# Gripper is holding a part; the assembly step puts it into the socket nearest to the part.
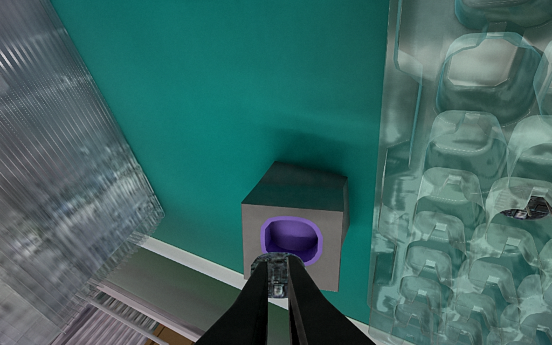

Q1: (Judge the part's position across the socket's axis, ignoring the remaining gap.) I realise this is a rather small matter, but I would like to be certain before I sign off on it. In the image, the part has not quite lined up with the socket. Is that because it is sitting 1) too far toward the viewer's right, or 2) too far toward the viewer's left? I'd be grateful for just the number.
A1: 2

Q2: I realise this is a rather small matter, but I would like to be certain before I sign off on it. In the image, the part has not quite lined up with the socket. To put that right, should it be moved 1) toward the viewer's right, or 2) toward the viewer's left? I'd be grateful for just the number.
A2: 1

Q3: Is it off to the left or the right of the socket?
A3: left

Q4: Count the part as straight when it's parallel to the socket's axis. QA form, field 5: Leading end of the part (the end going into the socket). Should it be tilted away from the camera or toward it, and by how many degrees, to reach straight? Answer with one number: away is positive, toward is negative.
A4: -12°

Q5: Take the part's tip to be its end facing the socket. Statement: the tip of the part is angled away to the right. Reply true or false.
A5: false
